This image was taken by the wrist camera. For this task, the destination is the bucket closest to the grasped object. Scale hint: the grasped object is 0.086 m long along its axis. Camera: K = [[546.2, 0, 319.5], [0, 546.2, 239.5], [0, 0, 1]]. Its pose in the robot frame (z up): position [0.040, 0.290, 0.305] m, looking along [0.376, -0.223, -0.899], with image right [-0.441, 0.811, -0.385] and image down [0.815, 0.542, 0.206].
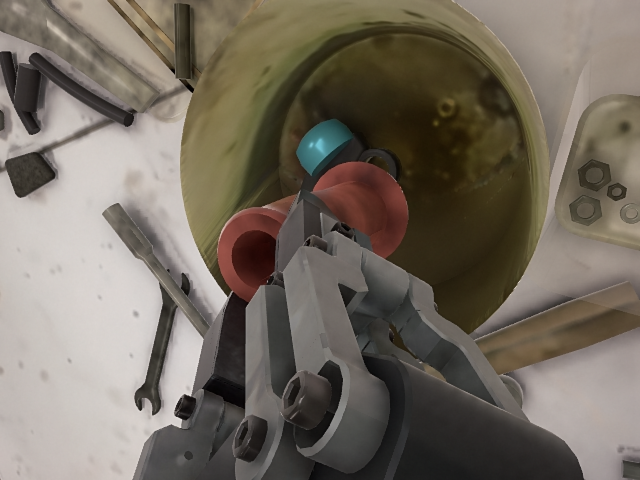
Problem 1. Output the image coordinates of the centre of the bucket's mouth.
(340, 184)

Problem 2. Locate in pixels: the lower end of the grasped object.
(358, 213)

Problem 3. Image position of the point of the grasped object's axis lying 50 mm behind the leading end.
(310, 235)

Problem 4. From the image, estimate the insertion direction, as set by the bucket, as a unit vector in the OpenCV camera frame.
[0.39, -0.21, 0.90]

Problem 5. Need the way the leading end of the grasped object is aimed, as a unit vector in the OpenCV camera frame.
[0.39, -0.19, 0.90]

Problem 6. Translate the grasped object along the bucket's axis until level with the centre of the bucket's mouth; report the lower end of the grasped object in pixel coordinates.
(361, 211)

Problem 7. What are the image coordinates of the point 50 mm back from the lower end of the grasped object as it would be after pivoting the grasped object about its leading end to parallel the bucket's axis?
(310, 237)

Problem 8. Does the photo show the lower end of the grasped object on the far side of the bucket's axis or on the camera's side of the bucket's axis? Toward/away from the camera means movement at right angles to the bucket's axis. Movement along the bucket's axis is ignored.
camera's side

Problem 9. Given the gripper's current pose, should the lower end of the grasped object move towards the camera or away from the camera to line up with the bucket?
away

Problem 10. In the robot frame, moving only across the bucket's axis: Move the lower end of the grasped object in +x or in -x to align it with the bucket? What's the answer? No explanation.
-x

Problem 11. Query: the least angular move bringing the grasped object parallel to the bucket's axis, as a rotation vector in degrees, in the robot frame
[0, 1, 0]

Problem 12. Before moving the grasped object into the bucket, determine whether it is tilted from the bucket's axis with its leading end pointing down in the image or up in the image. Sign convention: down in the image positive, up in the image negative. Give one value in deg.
1

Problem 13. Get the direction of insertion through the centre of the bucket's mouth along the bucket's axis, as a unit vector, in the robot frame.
[0.00, 0.00, -1.00]
